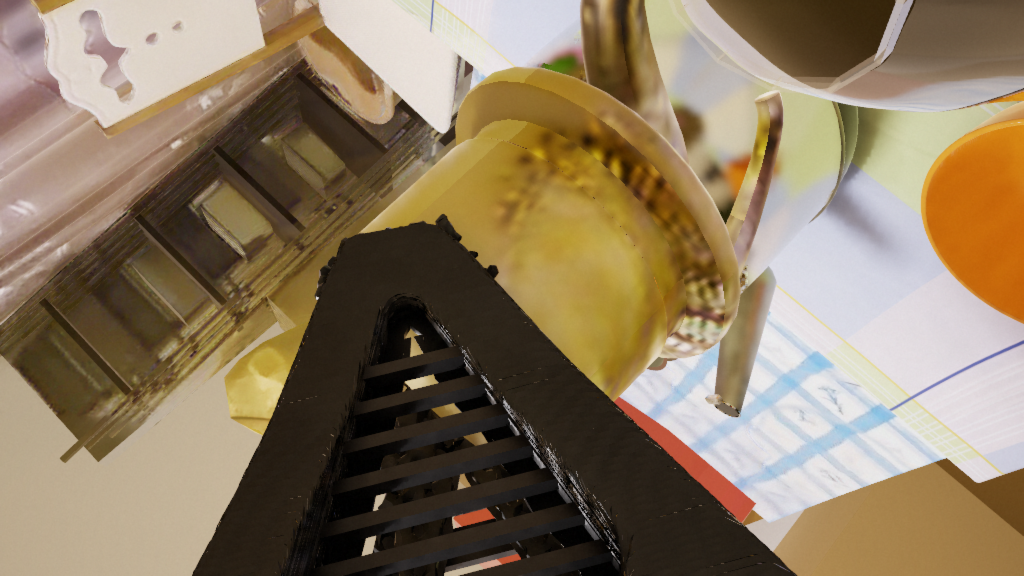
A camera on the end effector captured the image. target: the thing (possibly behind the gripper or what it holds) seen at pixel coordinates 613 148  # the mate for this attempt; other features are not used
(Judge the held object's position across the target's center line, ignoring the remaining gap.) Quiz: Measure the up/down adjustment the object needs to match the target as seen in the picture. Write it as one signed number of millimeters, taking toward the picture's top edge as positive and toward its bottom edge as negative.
+6.8 mm
